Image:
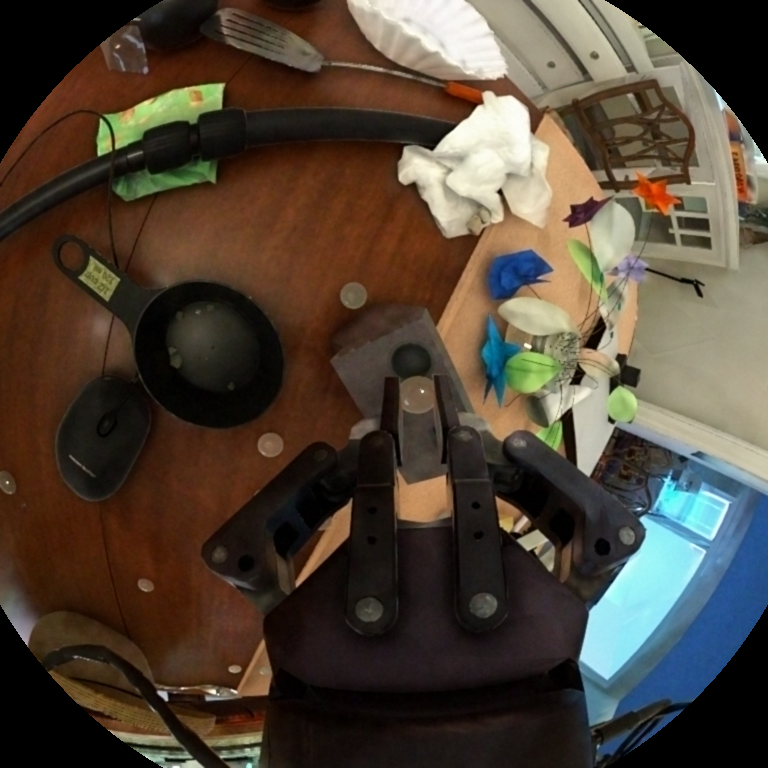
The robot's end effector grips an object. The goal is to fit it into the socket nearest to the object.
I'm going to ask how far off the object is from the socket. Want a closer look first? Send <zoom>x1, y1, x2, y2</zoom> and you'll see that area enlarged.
<zoom>380, 320, 480, 420</zoom>
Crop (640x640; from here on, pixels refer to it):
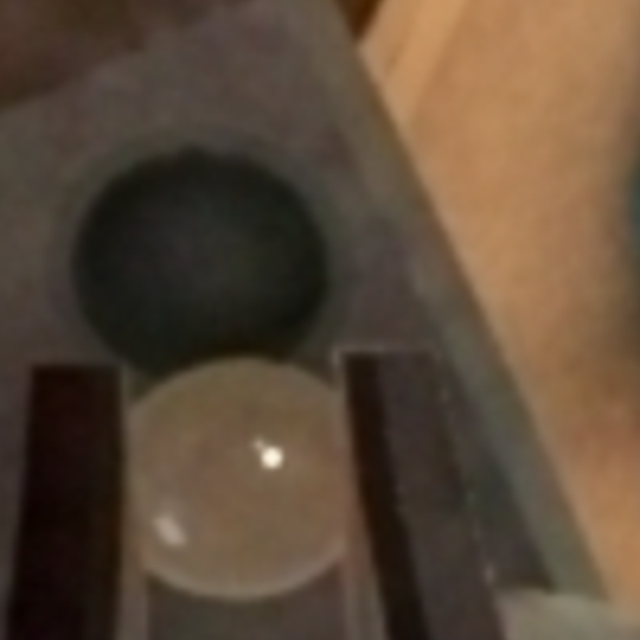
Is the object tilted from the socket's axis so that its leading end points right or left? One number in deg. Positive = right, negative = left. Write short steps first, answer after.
Leading end at (237, 449)
10 mm back along its center line: (242, 532)
If it were straight, that would be at (222, 514)
The difference has a component of 24.2 px right
At about 14.15 px/mm, that's 24.2 / 14.15 = 1.7 mm
Its tail end leans asin(1.7 / 10) = 10° that way, so its leading end points left
Final answer: -10
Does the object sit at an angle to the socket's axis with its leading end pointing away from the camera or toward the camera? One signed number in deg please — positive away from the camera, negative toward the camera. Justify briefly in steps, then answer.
Leading end at (237, 449)
10 mm back along its center line: (242, 532)
If it were straight, that would be at (222, 514)
The difference has a component of 13.1 px away from the camera
At about 12.26 px/mm, that's 13.1 / 12.26 = 1.1 mm
Its tail end leans asin(1.1 / 10) = 6° that way, so its leading end points toward the camera
Final answer: -6
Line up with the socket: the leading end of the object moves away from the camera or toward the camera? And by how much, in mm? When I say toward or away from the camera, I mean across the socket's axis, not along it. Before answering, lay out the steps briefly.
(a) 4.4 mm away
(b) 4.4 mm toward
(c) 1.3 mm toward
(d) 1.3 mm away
Leading end at (237, 449), socket at (199, 271)
Gap along the axis ≈ 20.1 mm
Pushed straight in, it lands at (263, 339)
Its miss has a component of 48.5 px away from the camera
Scale that way ≈ 10.93 px/mm
Offset = 48.5 / 10.93 = 4.4 mm
Final answer: b
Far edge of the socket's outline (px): (168, 384)
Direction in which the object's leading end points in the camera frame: [0.06, -0.57, 0.82]
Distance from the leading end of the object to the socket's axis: 8.1 mm
